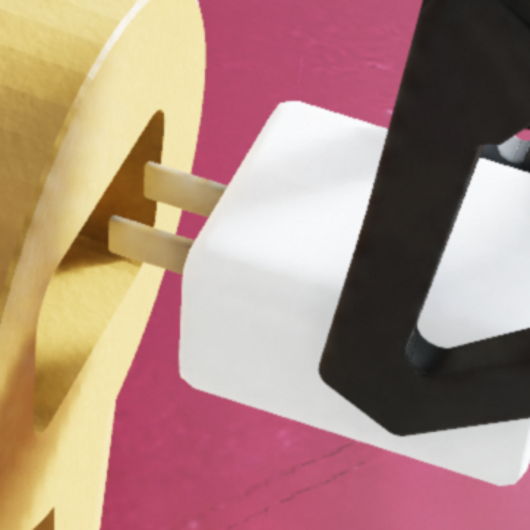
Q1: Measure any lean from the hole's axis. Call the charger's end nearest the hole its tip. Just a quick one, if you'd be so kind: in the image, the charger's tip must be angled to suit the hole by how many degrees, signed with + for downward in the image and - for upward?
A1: -1.7°
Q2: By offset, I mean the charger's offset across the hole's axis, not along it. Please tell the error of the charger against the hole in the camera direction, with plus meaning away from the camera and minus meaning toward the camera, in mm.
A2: -3.2 mm
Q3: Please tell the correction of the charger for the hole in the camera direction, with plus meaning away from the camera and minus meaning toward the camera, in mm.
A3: +3.2 mm
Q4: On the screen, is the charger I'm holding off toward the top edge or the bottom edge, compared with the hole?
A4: top
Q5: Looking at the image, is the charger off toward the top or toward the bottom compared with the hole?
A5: It's off toward the top of the image.
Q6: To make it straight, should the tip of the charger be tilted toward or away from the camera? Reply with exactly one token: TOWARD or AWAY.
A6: TOWARD
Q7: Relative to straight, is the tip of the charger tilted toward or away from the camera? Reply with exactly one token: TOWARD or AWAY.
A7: AWAY
